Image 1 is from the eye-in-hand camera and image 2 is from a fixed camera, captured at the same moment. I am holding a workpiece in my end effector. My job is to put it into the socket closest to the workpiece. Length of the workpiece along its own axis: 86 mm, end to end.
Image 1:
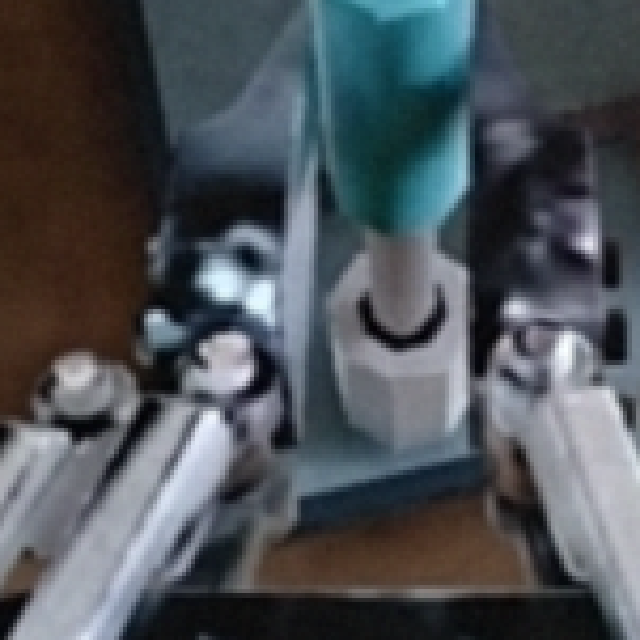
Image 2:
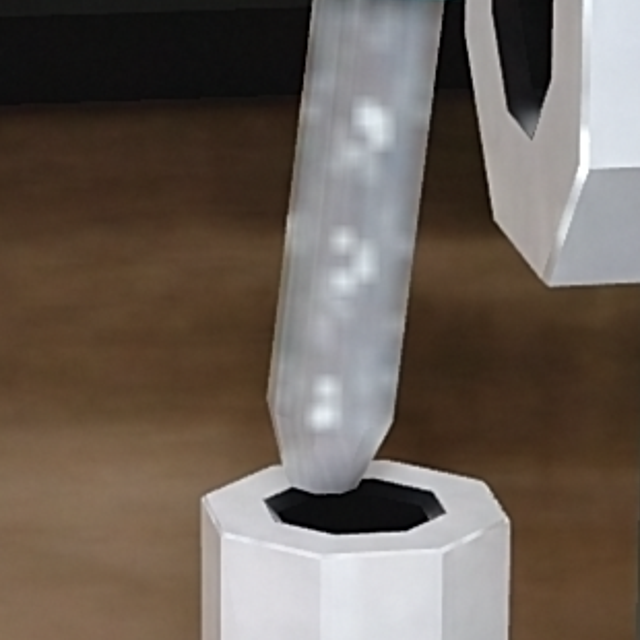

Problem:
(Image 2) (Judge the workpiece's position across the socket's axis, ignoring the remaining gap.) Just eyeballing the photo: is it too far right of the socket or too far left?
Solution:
It's too far left.
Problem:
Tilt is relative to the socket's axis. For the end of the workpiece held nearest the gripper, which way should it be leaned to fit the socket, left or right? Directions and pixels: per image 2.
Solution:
left
